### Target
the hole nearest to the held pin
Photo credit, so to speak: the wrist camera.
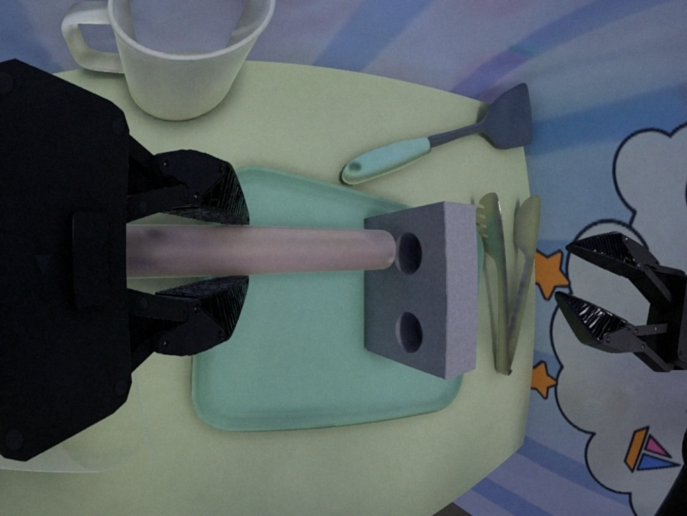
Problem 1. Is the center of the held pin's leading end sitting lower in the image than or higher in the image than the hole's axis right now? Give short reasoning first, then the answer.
Leading end at [384, 249], hole at [407, 253]
Gap along the axis ≈ 13.7 mm
Pushed straight in, it lands at [398, 249]
Its miss has a component of 4.3 px up in the image
Scale that way ≈ 1.28 px/mm
Offset = 4.3 / 1.28 = 3.4 mm
=> Higher
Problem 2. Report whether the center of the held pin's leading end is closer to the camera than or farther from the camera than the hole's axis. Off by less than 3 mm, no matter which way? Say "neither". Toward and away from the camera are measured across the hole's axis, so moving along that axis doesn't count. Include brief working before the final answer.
Leading end at [384, 249], hole at [407, 253]
Gap along the axis ≈ 13.7 mm
Pushed straight in, it lands at [398, 249]
Its miss has a component of 8.7 px farther from the camera
Scale that way ≈ 0.8 px/mm
Offset = 8.7 / 0.8 = 10.9 mm
=> Farther
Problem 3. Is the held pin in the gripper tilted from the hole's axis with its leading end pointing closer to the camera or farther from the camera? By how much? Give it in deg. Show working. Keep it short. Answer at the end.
If it were straight, the held pin would be seen about 54° from end-on
It's seen about 50° from end-on
Its back end leans 54 - 50 = 4° closer to the camera, so its leading end points farther from the camera
=> 4° farther
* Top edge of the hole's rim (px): [406, 231]
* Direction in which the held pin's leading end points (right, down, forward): [0.84, -0.02, 0.54]
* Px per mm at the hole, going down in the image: 1.3
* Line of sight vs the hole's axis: 50°
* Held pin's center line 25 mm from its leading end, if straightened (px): [356, 250]
